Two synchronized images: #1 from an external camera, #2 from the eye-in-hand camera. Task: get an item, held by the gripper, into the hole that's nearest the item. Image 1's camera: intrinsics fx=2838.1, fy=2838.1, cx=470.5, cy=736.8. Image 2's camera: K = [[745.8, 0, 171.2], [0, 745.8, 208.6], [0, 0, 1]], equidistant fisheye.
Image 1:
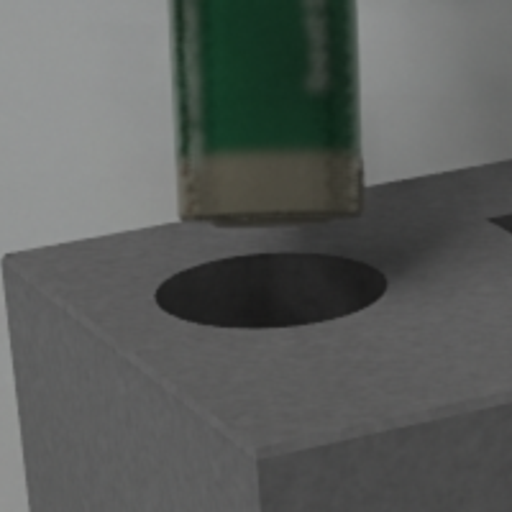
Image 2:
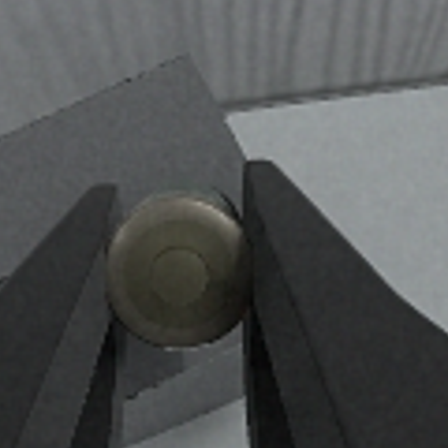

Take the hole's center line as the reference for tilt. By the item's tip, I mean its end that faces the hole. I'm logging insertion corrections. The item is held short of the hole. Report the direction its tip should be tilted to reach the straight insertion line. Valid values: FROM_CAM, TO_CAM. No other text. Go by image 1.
FROM_CAM
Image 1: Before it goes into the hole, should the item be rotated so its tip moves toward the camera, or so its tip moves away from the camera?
It should be rotated so its tip moves away from the camera.
